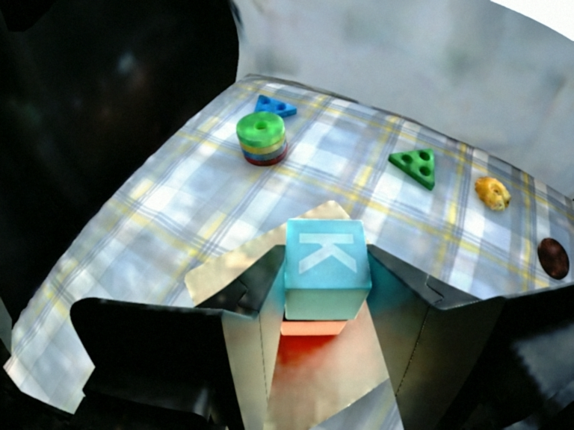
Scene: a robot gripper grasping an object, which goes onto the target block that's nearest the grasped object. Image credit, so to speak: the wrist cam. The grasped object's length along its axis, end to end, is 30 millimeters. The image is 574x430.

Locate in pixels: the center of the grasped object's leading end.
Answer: (320, 289)

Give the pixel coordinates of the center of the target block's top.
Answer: (313, 289)

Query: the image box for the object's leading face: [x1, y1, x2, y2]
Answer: [285, 260, 355, 320]

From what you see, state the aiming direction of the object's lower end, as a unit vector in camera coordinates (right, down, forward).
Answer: [0.02, 0.65, 0.76]

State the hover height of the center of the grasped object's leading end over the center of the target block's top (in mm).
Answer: 1.5 mm

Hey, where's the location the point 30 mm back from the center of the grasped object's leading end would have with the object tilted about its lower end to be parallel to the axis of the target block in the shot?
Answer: (327, 259)

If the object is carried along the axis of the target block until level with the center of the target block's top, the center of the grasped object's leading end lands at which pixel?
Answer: (320, 290)

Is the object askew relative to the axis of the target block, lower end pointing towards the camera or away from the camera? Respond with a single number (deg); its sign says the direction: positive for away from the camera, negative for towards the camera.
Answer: -5.7

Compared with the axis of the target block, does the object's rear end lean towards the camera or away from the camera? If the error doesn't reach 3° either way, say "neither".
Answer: Away

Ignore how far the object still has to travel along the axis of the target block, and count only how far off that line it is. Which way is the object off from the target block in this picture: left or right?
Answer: right

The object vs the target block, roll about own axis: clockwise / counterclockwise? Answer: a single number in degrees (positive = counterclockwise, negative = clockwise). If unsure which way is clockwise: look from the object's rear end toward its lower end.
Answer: -1.5

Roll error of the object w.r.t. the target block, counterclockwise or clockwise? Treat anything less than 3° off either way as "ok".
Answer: ok

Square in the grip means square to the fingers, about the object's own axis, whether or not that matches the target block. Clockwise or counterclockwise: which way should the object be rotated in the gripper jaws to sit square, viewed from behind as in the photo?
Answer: Counterclockwise
